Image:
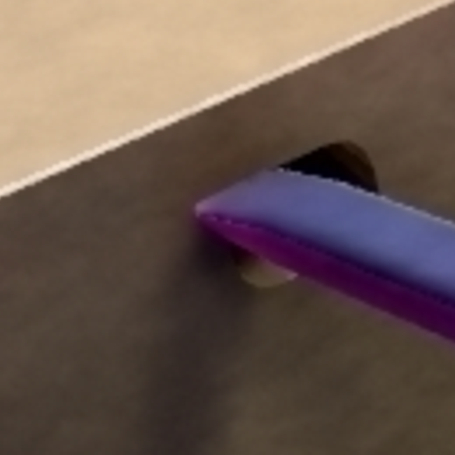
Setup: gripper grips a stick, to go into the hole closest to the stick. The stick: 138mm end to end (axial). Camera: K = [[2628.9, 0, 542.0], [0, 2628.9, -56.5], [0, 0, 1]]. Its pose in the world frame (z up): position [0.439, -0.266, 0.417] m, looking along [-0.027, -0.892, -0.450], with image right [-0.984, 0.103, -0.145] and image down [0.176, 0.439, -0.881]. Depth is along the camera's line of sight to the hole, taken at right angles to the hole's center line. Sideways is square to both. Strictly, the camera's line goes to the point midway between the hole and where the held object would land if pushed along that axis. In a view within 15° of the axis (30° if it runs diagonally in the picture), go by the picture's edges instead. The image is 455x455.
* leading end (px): [230, 192]
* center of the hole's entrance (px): [304, 214]
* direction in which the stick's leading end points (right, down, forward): [-0.60, -0.12, 0.79]
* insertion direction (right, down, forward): [-0.55, -0.31, 0.78]
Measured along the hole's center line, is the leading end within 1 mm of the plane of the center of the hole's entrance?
yes
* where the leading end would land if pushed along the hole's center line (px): [227, 189]
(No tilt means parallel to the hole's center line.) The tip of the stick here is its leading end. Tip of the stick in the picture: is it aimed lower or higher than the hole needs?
lower
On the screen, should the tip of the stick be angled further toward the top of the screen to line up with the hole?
Yes
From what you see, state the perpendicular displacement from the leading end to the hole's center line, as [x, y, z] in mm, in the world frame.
[-4.7, -2.5, -4.6]
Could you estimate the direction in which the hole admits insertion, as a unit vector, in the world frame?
[0.46, -0.89, 0.00]
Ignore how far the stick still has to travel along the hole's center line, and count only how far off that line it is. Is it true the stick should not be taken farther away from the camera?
No
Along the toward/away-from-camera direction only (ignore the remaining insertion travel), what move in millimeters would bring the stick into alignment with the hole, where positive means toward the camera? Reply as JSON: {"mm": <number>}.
{"mm": -6.7}
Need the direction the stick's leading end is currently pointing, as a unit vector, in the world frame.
[0.55, -0.82, -0.16]
